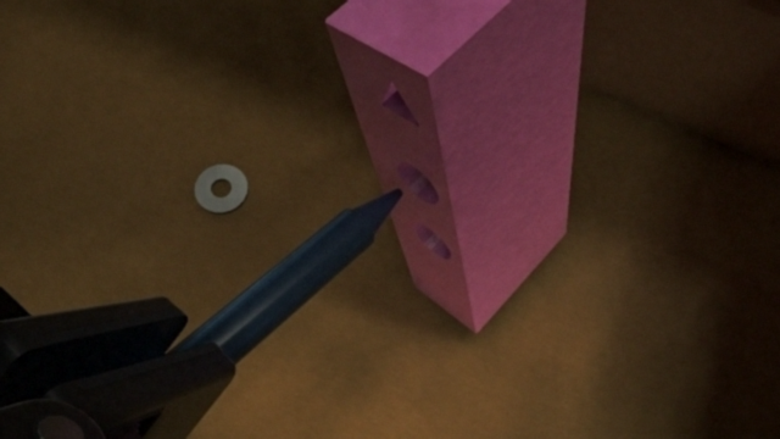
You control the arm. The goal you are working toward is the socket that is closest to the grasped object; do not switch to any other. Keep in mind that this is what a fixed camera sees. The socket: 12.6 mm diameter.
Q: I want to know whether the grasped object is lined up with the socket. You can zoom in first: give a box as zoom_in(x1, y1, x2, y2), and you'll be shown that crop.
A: zoom_in(250, 120, 480, 350)
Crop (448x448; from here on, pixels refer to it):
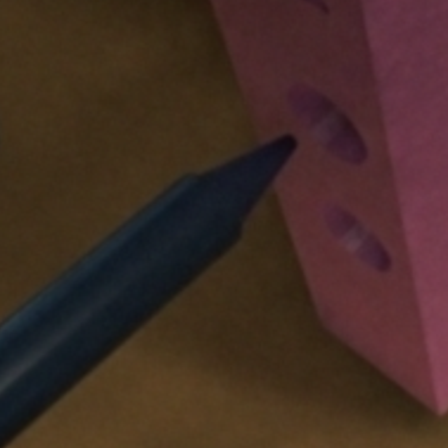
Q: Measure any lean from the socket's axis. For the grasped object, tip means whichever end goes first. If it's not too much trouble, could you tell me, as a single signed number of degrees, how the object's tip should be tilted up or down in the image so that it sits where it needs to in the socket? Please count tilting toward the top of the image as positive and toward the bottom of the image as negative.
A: +3°
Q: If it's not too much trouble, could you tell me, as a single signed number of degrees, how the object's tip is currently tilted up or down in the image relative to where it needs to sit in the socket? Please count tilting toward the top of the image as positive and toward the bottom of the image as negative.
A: -3°
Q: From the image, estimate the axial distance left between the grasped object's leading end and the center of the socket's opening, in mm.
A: 2.9
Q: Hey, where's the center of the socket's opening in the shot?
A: (326, 124)
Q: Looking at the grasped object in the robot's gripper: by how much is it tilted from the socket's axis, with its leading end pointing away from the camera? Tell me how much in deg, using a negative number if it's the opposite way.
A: 13
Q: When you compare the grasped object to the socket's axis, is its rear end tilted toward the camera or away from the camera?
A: Toward
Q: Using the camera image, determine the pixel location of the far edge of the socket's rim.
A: (313, 137)
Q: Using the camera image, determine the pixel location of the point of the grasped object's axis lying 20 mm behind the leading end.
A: (175, 238)
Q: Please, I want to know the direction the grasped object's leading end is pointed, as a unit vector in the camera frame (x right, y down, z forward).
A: [0.66, -0.57, 0.49]
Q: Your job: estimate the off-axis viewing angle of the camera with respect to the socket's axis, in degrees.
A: 69
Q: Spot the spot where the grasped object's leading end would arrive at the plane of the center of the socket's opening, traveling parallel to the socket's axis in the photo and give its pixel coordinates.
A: (308, 124)
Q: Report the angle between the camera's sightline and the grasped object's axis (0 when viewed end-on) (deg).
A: 58
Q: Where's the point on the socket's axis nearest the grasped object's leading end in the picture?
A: (310, 140)
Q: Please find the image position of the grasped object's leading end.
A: (292, 139)
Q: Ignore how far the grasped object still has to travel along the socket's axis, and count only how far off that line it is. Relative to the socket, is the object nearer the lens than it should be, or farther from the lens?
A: Farther
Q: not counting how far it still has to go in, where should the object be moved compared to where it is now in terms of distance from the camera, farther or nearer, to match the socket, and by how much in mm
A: nearer, 4.1 mm
